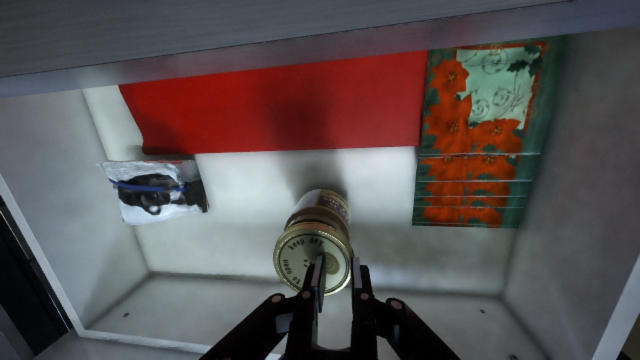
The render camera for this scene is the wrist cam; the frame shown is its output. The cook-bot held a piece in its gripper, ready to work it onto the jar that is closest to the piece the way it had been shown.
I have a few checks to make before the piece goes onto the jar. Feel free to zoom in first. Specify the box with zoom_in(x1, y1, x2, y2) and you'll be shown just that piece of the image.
zoom_in(240, 170, 380, 310)
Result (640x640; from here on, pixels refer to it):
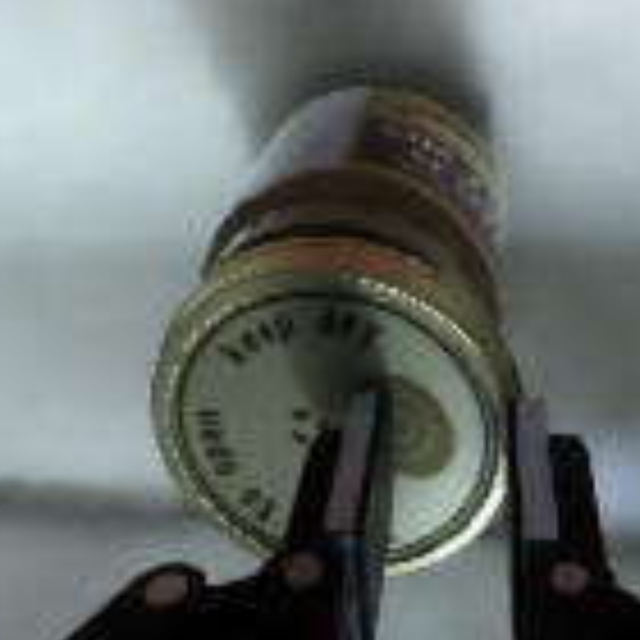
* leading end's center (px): (337, 402)
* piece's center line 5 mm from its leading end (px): (333, 419)
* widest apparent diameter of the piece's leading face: 371 px
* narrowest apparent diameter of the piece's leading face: 307 px
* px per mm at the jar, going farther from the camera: 3.8
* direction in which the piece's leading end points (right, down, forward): [0.14, -0.29, 0.95]
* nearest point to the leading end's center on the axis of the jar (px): (314, 425)
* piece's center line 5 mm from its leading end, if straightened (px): (333, 419)
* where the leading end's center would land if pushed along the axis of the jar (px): (355, 334)

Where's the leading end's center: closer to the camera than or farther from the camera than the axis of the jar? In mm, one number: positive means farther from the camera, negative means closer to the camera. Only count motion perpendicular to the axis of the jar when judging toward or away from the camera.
-7

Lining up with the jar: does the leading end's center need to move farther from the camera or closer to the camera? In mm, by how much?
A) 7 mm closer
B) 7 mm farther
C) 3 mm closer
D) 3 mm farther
B
